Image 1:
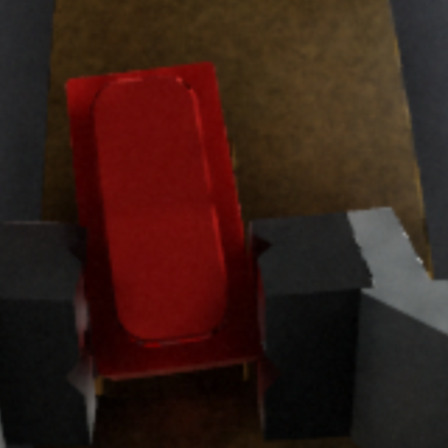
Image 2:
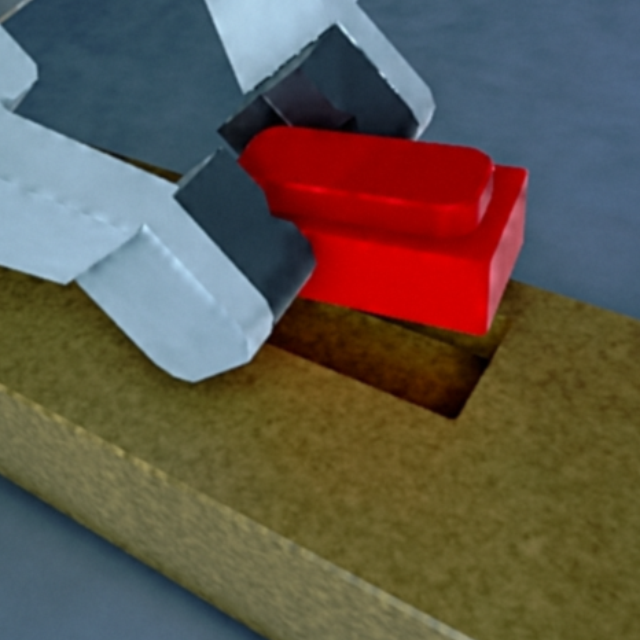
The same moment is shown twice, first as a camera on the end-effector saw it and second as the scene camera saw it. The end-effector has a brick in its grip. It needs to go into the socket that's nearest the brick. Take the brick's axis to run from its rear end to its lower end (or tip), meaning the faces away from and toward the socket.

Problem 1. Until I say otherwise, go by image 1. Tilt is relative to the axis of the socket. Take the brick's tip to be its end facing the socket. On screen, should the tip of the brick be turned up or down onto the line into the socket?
down
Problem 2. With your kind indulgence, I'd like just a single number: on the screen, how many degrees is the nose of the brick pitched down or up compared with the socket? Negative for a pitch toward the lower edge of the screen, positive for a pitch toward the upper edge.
+4°
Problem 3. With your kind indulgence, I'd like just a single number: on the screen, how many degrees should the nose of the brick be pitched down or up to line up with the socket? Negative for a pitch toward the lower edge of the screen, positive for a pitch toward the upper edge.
-4°
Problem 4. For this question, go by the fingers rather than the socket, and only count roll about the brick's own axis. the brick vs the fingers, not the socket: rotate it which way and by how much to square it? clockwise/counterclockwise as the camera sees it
clockwise, 6°
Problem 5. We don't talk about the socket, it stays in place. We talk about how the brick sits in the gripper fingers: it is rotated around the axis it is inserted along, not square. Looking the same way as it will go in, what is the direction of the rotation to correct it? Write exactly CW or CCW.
CW
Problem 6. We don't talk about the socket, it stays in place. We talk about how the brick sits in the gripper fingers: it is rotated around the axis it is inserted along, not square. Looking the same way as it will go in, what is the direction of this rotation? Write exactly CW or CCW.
CCW
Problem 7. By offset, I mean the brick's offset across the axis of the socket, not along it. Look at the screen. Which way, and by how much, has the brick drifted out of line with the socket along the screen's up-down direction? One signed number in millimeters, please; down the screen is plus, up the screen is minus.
-1 mm
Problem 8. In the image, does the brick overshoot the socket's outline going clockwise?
No.
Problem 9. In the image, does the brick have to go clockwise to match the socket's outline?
Yes.
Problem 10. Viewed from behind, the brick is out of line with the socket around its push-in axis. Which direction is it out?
Counterclockwise
